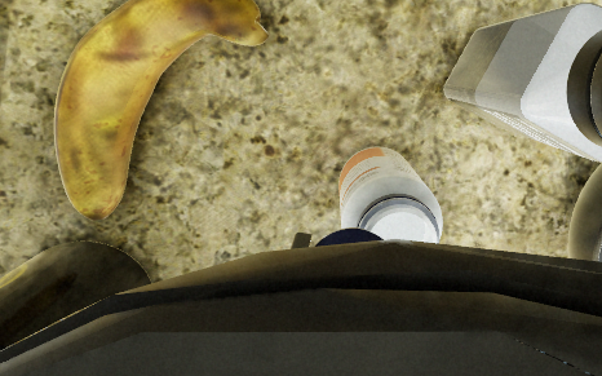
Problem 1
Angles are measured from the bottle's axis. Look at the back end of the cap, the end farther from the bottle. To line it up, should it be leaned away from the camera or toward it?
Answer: Away
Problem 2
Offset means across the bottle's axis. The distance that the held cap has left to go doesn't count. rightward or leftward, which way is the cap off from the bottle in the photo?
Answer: leftward
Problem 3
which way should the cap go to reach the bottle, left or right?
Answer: right
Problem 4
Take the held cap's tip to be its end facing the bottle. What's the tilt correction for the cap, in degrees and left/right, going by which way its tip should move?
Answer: 4° right
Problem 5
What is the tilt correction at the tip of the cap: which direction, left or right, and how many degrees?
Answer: Right, 4°
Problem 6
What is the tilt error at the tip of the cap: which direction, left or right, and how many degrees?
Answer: Left, 4°
